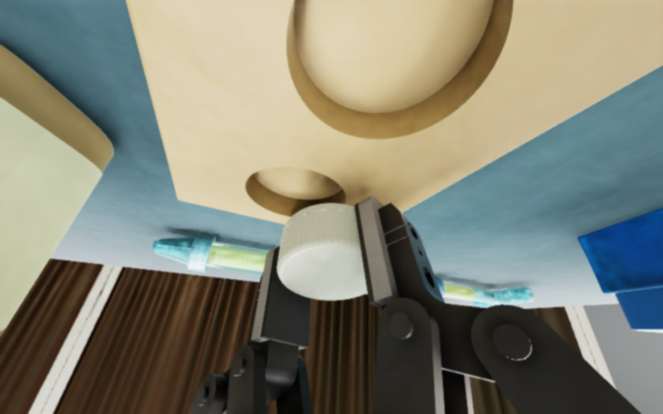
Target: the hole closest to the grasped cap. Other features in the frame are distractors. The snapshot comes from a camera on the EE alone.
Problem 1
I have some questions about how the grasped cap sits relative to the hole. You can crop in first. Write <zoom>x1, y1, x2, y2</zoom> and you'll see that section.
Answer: <zoom>210, 80, 470, 340</zoom>
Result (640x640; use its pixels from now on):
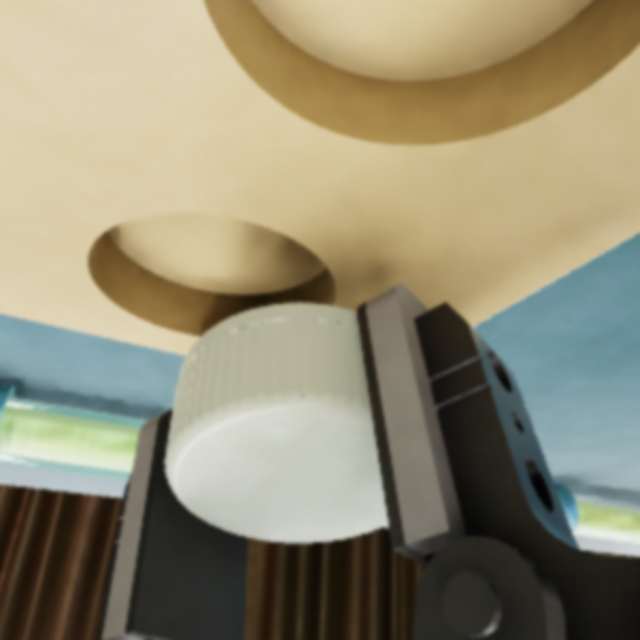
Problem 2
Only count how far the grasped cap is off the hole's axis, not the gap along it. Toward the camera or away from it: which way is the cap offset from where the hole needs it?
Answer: Away
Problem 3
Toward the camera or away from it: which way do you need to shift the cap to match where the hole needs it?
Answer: Toward
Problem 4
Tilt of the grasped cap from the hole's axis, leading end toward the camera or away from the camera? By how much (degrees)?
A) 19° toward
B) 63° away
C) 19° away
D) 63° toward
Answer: C
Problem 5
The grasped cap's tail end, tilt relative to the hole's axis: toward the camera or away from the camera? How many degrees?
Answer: 19° toward
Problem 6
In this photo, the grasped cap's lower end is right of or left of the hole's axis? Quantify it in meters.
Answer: 0.0169 m right
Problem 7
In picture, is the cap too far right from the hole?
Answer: Yes
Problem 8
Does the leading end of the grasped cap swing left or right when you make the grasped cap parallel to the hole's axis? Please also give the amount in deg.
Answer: 1° right
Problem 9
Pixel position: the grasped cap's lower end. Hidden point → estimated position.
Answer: (299, 389)
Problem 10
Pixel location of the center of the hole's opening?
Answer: (214, 288)
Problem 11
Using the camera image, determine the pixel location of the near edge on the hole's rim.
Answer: (211, 214)
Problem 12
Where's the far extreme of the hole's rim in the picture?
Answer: (216, 339)
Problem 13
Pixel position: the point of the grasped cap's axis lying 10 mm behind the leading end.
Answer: (299, 437)
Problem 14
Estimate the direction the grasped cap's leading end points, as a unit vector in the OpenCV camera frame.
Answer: [0.00, -0.69, 0.73]
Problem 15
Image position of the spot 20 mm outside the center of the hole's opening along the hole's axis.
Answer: (198, 394)
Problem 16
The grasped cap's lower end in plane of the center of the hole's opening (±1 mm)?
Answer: no
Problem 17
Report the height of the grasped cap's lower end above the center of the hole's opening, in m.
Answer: 0.0162
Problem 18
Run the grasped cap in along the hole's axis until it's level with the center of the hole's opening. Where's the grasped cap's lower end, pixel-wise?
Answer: (305, 307)
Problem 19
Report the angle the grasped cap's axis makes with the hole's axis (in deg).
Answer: 19
